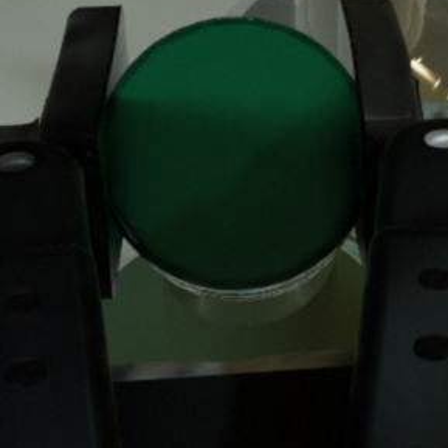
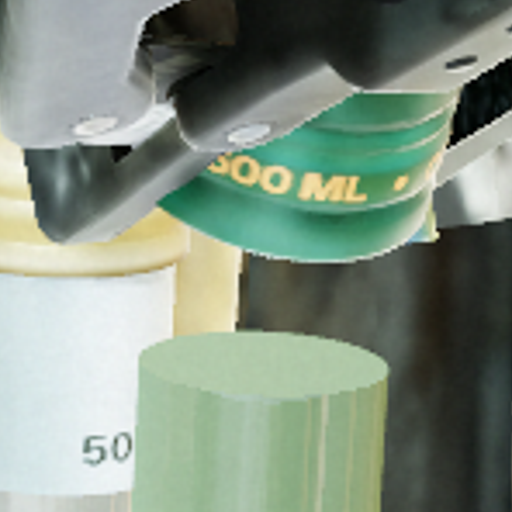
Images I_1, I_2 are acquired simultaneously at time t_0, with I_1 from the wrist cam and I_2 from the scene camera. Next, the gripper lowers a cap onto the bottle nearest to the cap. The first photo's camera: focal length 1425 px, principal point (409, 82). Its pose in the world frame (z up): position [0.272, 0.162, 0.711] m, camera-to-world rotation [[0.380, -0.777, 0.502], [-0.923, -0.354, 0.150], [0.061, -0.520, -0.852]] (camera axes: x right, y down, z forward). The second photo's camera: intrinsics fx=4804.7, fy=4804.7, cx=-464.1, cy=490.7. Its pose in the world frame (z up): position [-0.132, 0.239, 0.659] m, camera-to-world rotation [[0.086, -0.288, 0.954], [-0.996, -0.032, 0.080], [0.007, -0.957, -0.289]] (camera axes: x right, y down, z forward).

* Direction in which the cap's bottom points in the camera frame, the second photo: [-0.14, 0.81, 0.57]
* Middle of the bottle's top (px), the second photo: (262, 363)
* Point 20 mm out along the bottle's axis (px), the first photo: (240, 172)
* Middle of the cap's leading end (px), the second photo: (271, 184)
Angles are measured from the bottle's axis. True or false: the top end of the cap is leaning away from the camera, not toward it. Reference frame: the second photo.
False
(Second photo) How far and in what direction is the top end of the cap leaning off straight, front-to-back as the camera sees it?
16.7° toward the camera
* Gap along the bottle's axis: 18.6 mm
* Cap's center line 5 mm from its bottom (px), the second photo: (283, 142)
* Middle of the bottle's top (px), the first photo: (246, 240)
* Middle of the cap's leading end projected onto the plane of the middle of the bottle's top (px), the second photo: (262, 363)
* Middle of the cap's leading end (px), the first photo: (240, 178)
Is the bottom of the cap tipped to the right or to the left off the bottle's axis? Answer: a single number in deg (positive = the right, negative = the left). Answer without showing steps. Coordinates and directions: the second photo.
-10.6
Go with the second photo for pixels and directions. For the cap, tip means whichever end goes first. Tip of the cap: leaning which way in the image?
Left
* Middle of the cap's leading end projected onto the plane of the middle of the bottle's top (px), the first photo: (245, 240)
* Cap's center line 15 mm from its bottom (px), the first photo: (238, 160)
